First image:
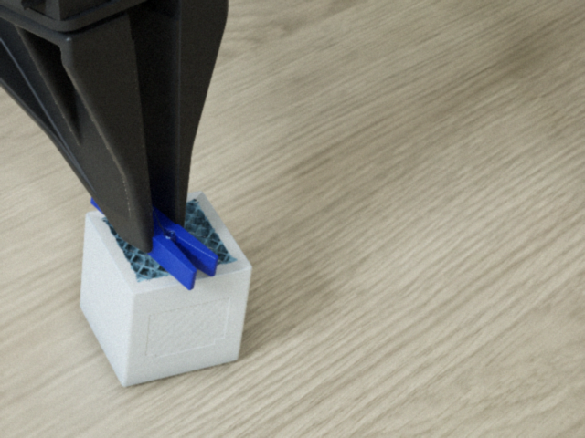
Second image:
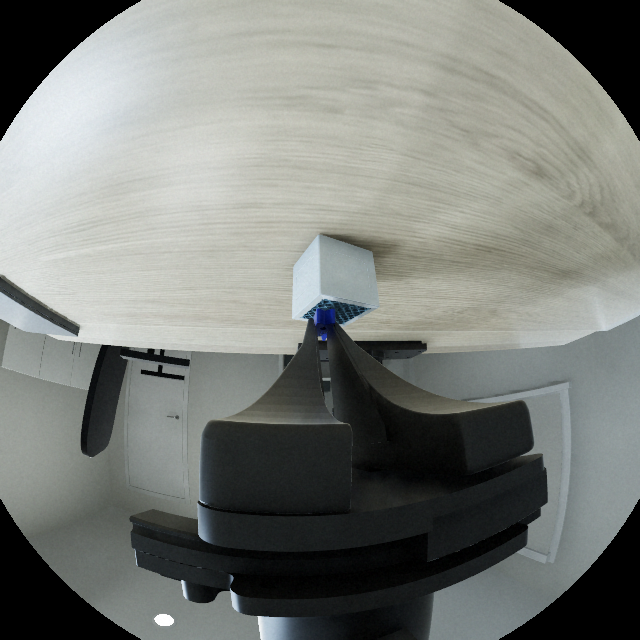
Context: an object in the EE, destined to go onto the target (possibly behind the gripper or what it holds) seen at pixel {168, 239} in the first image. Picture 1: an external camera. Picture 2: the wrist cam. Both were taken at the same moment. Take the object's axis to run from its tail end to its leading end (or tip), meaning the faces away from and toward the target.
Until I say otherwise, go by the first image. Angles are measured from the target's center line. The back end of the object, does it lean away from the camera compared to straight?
No
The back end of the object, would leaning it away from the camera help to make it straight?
Yes
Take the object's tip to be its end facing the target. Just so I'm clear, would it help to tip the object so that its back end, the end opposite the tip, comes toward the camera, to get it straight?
No
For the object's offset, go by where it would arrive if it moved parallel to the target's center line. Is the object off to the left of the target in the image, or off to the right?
It's off to the left.
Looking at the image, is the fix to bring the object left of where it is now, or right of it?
The fix is to bring it right.
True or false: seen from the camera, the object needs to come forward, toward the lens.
False
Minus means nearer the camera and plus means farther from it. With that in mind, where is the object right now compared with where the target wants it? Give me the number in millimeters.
-6.3 mm
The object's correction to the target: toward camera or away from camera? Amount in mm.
Away from camera, 6.3 mm.
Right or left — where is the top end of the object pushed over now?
It is pushed over to the right.
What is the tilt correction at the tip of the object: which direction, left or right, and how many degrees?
Right, 2.6°
